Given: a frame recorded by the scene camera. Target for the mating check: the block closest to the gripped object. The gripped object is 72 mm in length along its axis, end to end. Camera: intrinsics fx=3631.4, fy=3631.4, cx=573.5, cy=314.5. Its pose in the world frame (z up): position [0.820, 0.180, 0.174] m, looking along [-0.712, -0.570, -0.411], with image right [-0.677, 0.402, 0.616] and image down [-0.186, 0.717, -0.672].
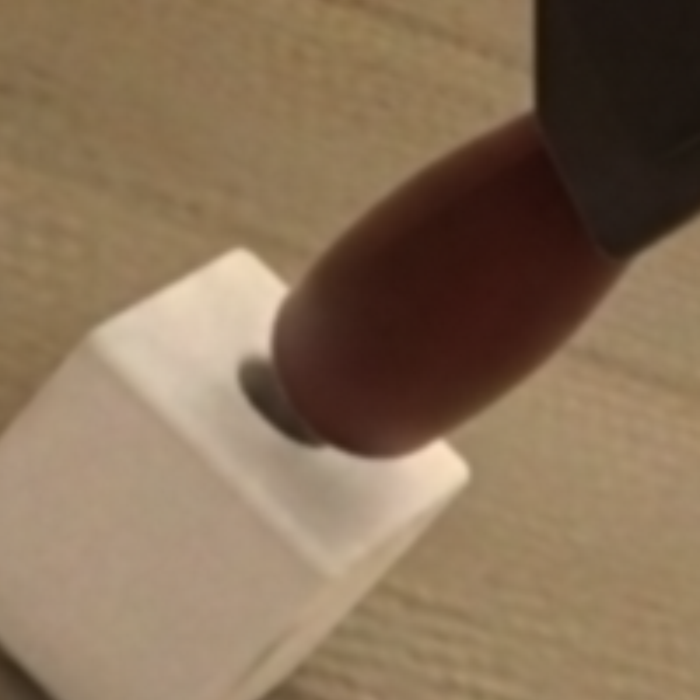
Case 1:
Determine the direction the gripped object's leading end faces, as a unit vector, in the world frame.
[-0.29, -0.38, -0.88]

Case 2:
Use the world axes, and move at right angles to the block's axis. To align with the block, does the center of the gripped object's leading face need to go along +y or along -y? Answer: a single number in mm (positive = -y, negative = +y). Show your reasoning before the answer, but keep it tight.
Move right ≈ -2.3 mm, along [-0.66, 0.75, 0.00]
Move farther from the camera ≈ 1.2 mm, along [-0.75, -0.66, 0.00]
y: -2.3 × 0.75 + 1.2 × -0.66 = -2.5 mm
Final answer: +2.5

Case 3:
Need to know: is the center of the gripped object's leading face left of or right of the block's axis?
right

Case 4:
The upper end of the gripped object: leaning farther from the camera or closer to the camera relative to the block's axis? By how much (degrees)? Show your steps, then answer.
If it were straight, the gripped object would be seen about 63° from end-on
It's seen about 35° from end-on
Its upper end leans 63 - 35 = 28° closer to the camera, so its leading end points farther from the camera
Final answer: 28° closer

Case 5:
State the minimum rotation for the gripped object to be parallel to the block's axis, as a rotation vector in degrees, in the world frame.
[23, -17, 0]

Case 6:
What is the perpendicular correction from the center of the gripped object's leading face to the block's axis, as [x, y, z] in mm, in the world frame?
[0.7, -2.5, 0.0]

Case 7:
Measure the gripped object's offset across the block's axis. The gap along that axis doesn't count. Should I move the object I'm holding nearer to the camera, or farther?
I should move it farther.
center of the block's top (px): [292, 399]
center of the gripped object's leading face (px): [360, 365]
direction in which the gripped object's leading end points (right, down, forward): [-0.50, 0.37, 0.79]
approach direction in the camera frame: [-0.62, 0.67, 0.41]
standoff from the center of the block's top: 7.3 mm
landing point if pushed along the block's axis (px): [309, 423]
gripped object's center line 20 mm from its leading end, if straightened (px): [507, 200]
